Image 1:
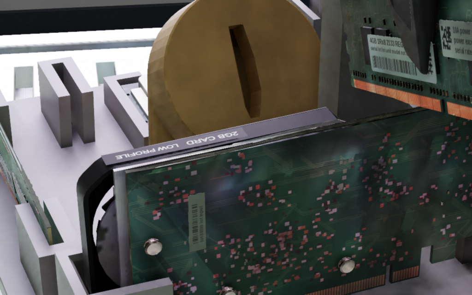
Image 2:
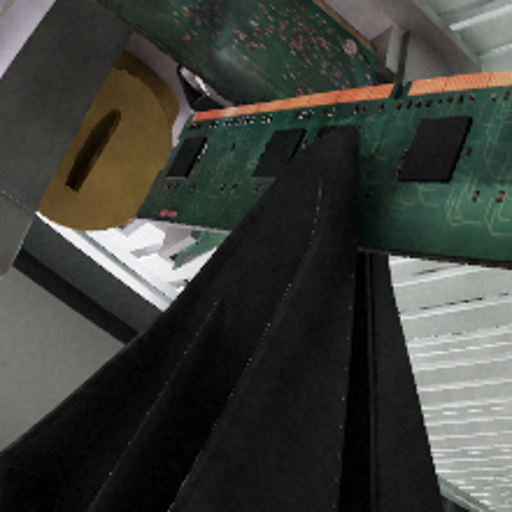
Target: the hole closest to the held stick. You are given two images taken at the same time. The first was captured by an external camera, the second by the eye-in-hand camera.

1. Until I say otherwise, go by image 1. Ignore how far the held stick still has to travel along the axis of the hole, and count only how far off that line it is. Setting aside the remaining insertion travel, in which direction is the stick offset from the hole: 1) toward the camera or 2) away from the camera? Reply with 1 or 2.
1
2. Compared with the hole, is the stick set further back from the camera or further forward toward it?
Further forward
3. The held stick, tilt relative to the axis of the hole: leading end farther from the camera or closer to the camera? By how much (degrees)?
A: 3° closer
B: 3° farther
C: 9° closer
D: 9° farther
D
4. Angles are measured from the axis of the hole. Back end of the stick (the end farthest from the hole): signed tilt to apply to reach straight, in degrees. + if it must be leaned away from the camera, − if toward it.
9°
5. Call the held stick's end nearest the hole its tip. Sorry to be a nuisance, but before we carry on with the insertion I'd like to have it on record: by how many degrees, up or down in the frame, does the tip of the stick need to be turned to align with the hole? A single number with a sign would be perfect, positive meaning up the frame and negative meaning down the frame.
-9°
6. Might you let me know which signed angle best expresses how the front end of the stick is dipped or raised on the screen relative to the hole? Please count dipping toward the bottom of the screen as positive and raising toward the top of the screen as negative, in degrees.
-9°
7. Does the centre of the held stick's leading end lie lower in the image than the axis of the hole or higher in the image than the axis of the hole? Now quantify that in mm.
0 mm
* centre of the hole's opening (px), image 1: (247, 71)
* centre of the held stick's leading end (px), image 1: (346, 36)
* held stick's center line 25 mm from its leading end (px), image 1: (374, 40)
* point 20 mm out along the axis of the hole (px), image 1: (266, 64)
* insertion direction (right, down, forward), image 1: [-0.33, 0.06, 0.94]
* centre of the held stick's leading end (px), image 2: (165, 166)
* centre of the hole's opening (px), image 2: (92, 147)
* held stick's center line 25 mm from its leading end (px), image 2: (217, 165)
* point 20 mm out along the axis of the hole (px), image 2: (101, 150)
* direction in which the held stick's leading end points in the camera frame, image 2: [-0.63, -0.01, 0.77]
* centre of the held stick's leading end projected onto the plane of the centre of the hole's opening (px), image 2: (100, 150)
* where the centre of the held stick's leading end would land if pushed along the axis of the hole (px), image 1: (240, 74)
